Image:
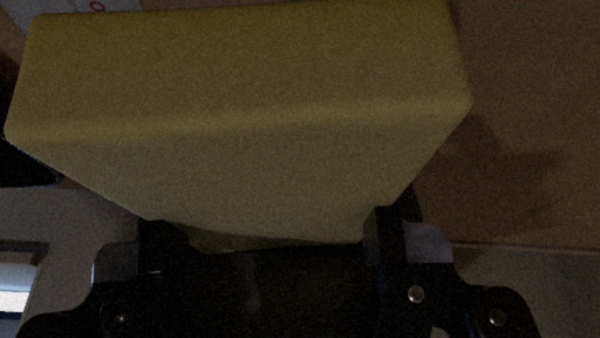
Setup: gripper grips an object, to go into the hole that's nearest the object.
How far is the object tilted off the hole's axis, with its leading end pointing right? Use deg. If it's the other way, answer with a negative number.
1.2

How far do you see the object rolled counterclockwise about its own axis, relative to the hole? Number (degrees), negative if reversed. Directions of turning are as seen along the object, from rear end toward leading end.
5.6

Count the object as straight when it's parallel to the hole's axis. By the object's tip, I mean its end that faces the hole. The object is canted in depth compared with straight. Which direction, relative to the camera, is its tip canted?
Away from the camera

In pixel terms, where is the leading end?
(279, 222)

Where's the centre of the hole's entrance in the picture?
(286, 222)

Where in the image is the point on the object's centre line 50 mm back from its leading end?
(268, 186)

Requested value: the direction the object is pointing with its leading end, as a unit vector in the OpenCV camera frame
[0.01, 0.36, 0.93]

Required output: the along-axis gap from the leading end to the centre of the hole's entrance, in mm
1.8 mm

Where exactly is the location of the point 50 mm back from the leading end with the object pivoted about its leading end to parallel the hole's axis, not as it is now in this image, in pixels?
(270, 173)

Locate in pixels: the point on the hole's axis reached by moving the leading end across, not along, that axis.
(286, 221)

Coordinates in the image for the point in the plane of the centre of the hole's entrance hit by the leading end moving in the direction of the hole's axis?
(279, 223)

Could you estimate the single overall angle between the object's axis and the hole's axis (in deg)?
4.8°
